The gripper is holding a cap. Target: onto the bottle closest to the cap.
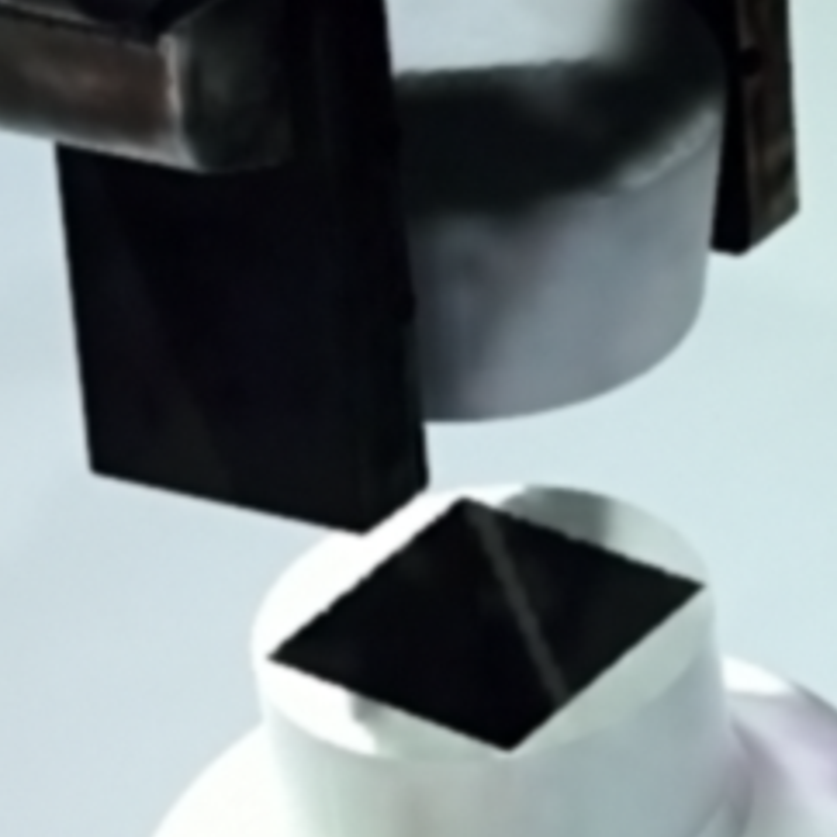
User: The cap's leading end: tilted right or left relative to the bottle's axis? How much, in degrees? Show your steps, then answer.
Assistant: Leading end at (400, 256)
10 mm back along its center line: (411, 121)
If it were straight, that would be at (379, 124)
The difference has a component of 32.2 px right
At about 15.85 px/mm, that's 32.2 / 15.85 = 2.0 mm
Its top leans asin(2.0 / 10) = 12° that way, so its leading end points left
Answer: left, 12 deg
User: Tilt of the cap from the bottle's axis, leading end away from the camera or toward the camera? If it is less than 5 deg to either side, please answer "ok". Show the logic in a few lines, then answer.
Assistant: If it were straight, the cap would be seen about 57° from end-on
It's seen about 59° from end-on
Its top leans 59 - 57 = 2° away from the camera, so its leading end points toward the camera
Answer: ok
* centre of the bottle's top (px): (482, 620)
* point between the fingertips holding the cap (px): (457, 358)
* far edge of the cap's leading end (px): (375, 100)
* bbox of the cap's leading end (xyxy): [95, 99, 704, 423]
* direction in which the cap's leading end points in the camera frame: [-0.09, 0.80, 0.59]
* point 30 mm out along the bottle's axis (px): (425, 241)
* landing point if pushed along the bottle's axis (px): (456, 622)
